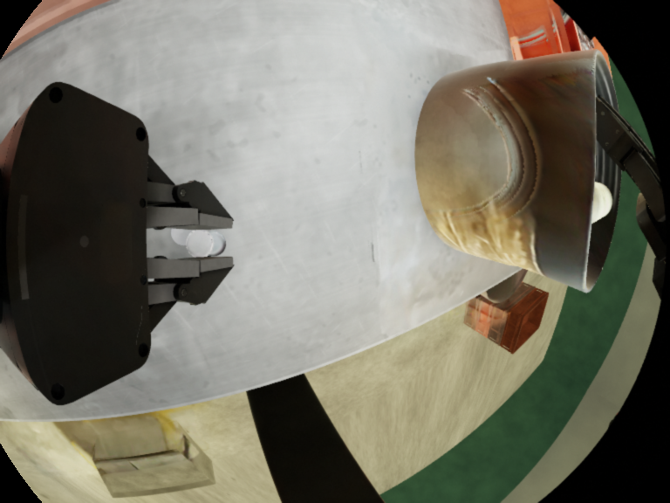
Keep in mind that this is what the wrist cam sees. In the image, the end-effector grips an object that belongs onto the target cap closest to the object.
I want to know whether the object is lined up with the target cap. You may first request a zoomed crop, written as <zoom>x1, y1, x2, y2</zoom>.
<zoom>160, 180, 260, 280</zoom>
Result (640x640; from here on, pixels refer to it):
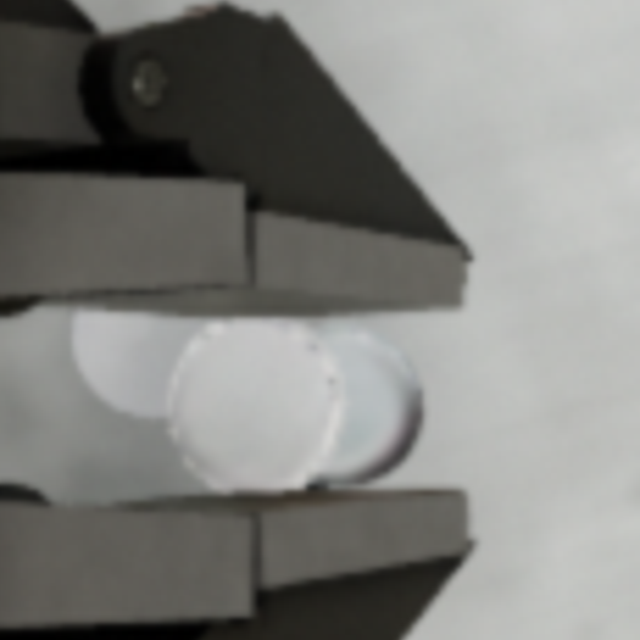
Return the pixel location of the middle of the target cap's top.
(342, 410)
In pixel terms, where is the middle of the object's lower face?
(259, 405)
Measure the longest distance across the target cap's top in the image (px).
164 px
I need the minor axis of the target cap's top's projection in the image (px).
162 px
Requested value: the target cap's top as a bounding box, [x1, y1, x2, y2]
[261, 328, 423, 490]
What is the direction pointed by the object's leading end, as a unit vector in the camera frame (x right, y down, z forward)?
[-0.28, -0.07, 0.96]
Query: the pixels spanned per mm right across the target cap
8.4
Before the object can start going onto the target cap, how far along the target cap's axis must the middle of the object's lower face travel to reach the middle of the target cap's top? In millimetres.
Unclear when looking along the axis: roughly 4 to 25 mm. A look from the side would settle it.
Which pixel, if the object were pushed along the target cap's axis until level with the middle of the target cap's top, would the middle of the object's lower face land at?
(268, 366)
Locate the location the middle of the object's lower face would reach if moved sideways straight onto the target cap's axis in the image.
(340, 453)
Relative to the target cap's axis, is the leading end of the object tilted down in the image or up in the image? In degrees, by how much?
Can't tell exactly from this view: probably between 13.0 degrees up and 18.0 degrees down. A closer look or another angle would help.
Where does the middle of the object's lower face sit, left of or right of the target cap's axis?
left
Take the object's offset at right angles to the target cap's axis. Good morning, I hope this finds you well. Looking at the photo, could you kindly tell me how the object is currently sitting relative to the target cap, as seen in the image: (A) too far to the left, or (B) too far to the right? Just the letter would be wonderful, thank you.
A
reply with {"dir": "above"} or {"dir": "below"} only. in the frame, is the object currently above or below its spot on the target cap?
{"dir": "above"}
